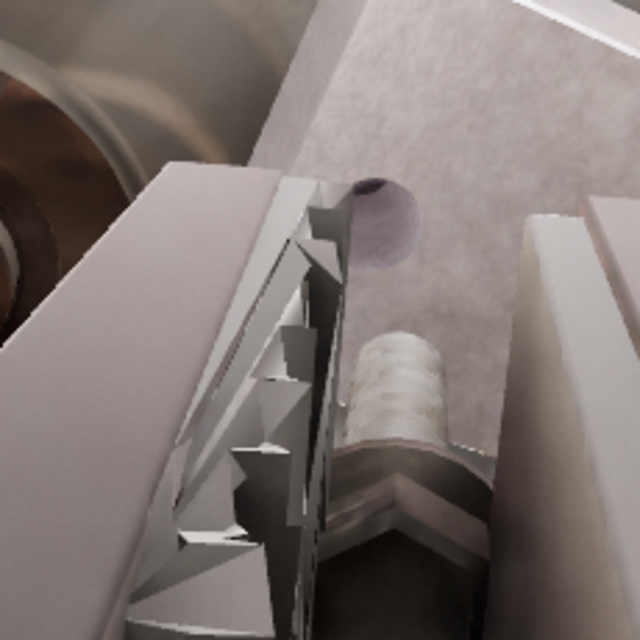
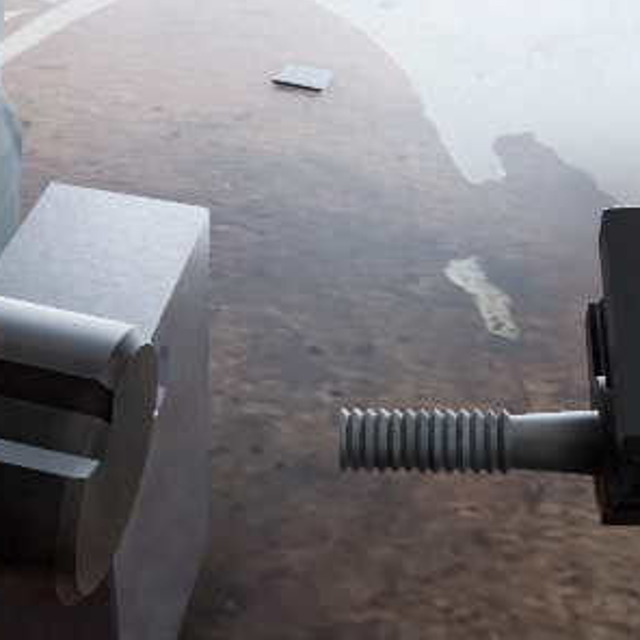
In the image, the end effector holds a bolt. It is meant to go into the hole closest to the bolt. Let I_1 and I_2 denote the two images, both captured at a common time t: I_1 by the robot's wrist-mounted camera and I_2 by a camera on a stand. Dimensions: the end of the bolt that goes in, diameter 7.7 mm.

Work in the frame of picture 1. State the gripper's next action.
Tilt the bolt's rear end 5° to the right and 9° away from the viewer, pivoting on its leading end. Shift the bolt 1 mm to the right and 3 mm toward the viewer. Then slide it straight in.
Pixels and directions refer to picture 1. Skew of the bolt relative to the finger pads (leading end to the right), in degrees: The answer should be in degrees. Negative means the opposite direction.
0
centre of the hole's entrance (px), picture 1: (373, 225)
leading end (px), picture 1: (398, 377)
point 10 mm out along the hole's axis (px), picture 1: (384, 270)
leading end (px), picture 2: (342, 440)
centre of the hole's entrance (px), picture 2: (158, 382)
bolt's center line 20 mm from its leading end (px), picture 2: (510, 442)
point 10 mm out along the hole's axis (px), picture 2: (236, 396)
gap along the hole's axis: 24 mm
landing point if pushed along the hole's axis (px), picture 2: (151, 404)
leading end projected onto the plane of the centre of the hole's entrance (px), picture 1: (370, 255)
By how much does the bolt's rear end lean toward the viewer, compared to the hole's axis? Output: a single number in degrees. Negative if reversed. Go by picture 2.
+4
